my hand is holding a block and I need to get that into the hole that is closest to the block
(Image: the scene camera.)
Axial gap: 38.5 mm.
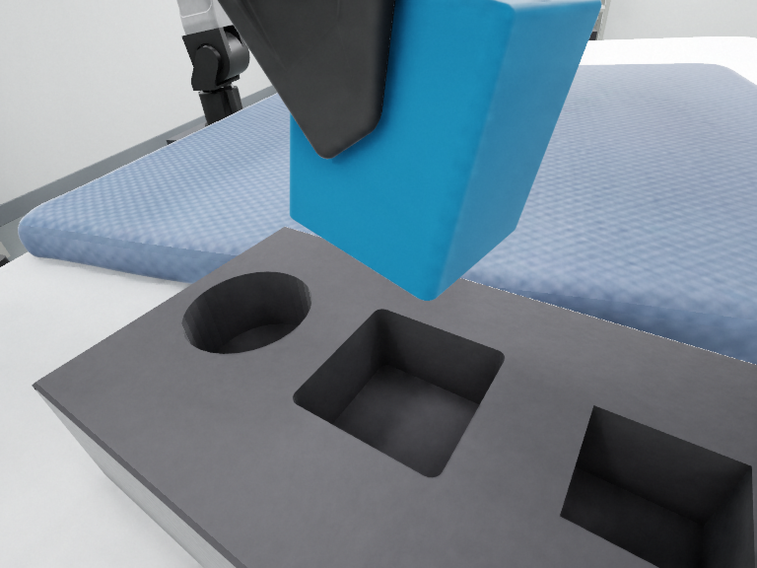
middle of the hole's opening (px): (401, 375)
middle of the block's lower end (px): (406, 221)
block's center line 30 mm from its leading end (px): (441, 48)
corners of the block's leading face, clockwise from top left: (284, 215), (392, 166), (519, 227), (428, 306)
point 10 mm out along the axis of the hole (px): (399, 345)
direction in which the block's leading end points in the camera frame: [-0.13, 0.74, 0.66]
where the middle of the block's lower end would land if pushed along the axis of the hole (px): (411, 362)
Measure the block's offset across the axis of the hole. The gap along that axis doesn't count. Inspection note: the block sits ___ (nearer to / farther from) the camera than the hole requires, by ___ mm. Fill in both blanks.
Farther from, 4.3 mm
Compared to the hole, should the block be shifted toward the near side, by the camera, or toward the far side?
Toward the near side, 4.3 mm.
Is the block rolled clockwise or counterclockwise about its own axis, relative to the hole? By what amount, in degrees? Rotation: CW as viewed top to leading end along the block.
clockwise, 5.9°
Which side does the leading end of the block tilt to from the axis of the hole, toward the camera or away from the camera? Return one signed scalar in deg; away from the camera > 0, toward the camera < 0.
5.2
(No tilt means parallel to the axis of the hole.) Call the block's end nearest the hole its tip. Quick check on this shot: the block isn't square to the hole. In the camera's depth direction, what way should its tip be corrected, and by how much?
Toward the camera, 5.2°
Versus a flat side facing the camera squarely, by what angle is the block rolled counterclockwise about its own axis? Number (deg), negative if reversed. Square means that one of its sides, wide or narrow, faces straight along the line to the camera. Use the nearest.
-30.4
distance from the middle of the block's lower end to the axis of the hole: 5.0 mm
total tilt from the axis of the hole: 12.4°
